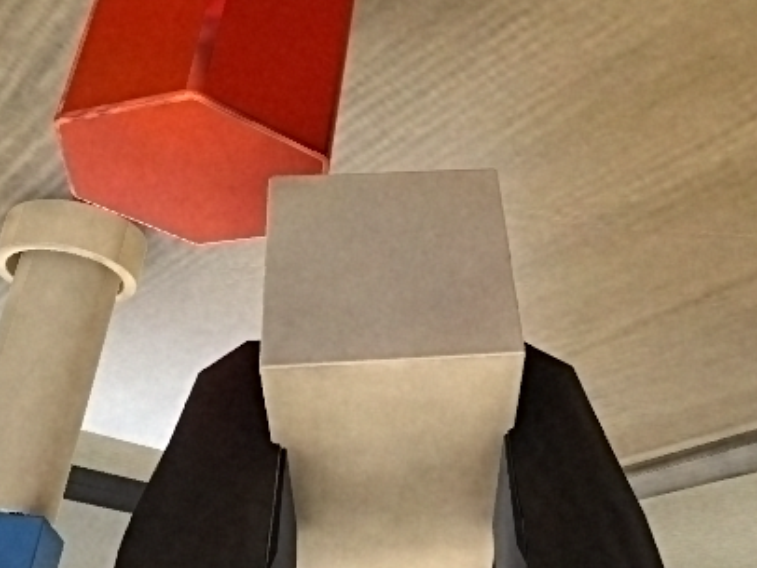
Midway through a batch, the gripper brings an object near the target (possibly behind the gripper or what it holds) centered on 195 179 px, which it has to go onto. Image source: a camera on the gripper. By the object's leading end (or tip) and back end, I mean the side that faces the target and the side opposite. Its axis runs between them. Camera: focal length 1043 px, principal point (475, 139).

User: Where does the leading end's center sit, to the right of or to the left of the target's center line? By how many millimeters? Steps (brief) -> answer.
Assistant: Leading end at (386, 313), target at (195, 179)
Gap along the axis ≈ 14.8 mm
Pushed straight on, it lands at (395, 227)
Its miss has a component of 205.0 px to the right
Scale that way ≈ 6.57 px/mm
Offset = 205.0 / 6.57 = 31.2 mm
Answer: right, 31.2 mm
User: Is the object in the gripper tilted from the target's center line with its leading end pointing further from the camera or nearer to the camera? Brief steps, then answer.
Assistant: If it were straight, the object would be seen about 66° from end-on
It's seen about 54° from end-on
Its back end leans 66 - 54 = 12° nearer to the camera, so its leading end points further from the camera
Answer: further
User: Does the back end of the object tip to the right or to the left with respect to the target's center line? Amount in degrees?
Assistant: right, 6°
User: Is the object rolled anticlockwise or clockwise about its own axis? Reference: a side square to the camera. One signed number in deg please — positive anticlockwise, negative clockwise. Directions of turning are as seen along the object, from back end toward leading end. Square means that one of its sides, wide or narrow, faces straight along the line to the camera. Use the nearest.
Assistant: -1
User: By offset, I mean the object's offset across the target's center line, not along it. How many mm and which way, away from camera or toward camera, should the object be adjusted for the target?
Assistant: 5.3 mm toward the camera.
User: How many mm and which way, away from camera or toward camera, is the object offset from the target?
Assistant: 5.3 mm away from the camera.
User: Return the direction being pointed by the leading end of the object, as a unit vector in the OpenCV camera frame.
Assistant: [-0.10, -0.70, 0.70]
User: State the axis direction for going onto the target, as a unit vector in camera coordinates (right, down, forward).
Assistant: [0.05, -0.83, 0.55]
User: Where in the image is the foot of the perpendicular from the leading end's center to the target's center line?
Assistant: (174, 268)
